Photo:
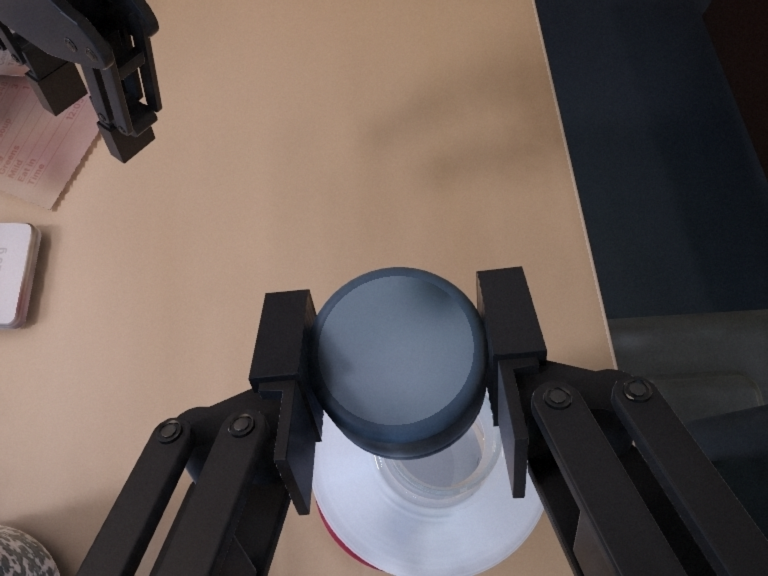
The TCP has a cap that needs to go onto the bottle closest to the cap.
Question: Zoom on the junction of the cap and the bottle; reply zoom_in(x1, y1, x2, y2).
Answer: zoom_in(170, 226, 520, 576)
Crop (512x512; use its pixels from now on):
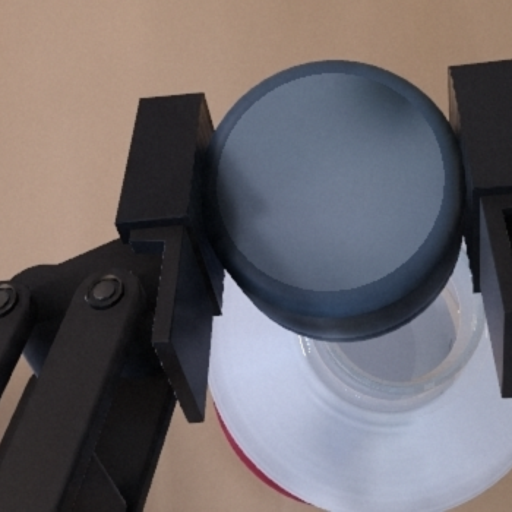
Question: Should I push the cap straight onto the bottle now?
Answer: Not yet. Swing the cap's rear end 7° to the right and 6° toward the bottom of the picture, pivoting on its leading end. Move the cap 0.91 cm to the right and 0.88 cm toward the bottom of the picture. Then guide it straight on.
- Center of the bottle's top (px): [401, 302]
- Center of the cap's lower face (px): [342, 220]
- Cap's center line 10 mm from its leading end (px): [335, 197]
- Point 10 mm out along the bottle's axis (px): [409, 296]
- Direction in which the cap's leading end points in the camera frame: [0.12, 0.41, 0.90]
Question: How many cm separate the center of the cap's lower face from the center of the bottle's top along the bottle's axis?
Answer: Unclear from nearly end-on: roughly 1.40 to 2.80 cm. A look from the side would help.
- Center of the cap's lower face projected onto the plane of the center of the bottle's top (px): [338, 241]
